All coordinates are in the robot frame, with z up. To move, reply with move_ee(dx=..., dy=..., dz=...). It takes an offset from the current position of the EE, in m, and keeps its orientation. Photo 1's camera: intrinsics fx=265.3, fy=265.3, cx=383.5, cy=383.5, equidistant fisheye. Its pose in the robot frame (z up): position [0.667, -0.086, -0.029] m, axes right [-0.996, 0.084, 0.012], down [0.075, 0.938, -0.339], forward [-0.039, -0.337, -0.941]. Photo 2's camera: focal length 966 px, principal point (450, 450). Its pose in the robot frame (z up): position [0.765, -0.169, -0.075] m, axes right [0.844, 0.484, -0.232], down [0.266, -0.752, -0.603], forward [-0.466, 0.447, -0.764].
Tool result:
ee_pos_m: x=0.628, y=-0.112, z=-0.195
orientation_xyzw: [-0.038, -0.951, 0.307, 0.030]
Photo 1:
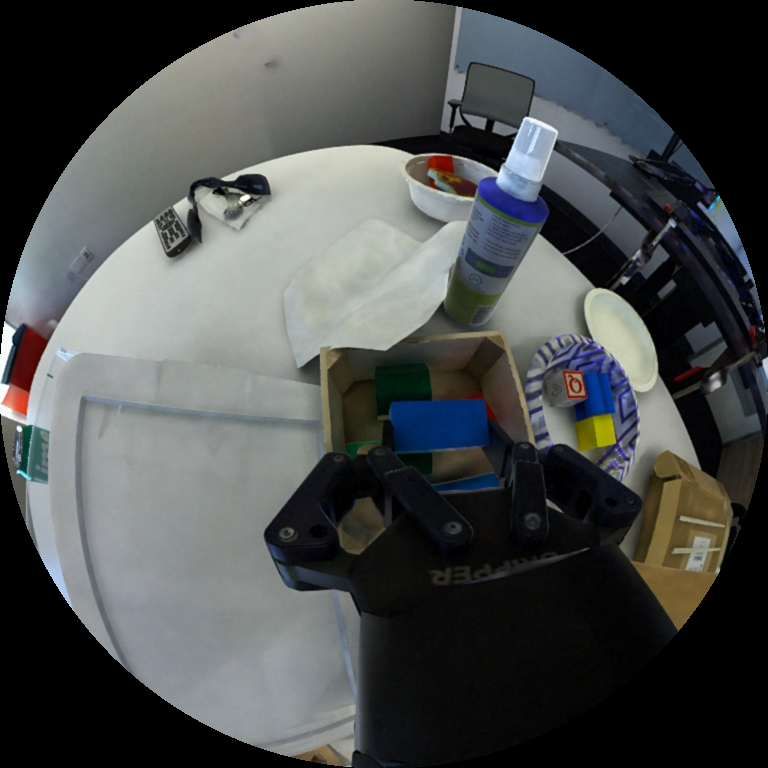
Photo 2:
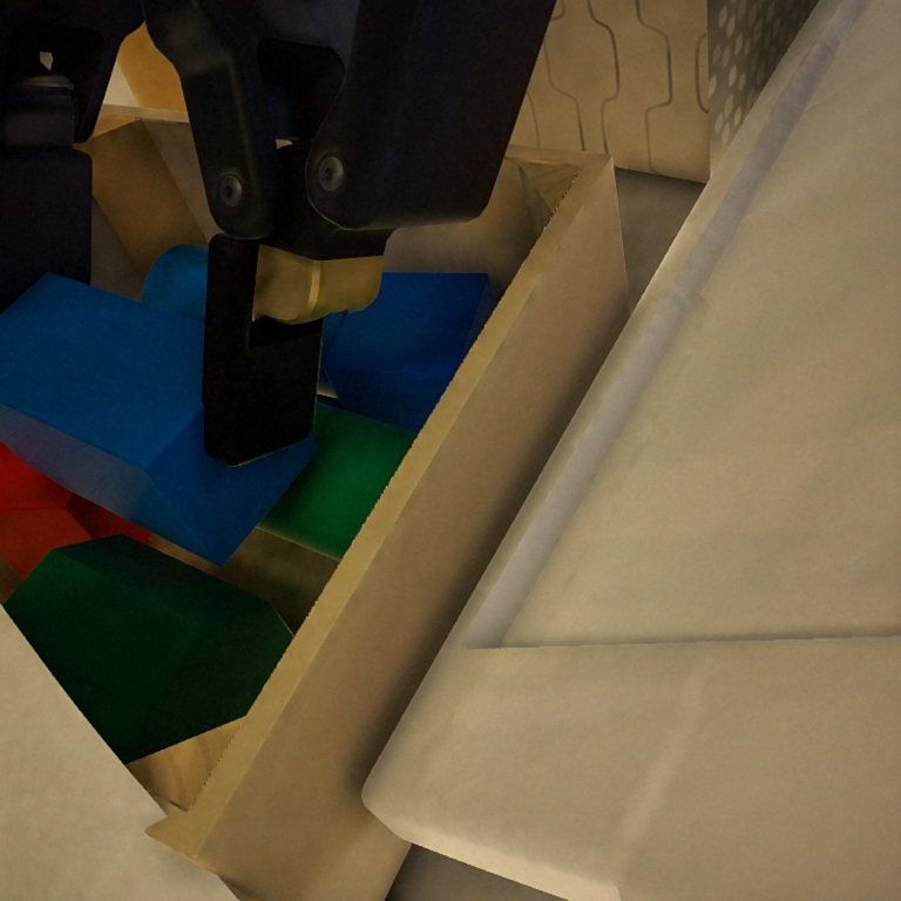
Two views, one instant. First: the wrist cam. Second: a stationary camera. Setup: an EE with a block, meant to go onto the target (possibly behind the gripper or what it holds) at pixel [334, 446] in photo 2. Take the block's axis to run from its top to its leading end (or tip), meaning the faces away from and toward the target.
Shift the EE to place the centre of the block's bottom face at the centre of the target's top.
move_ee(dx=0.031, dy=0.016, dz=-0.002)

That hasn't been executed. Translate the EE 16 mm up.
move_ee(dx=0.000, dy=0.000, dz=0.016)
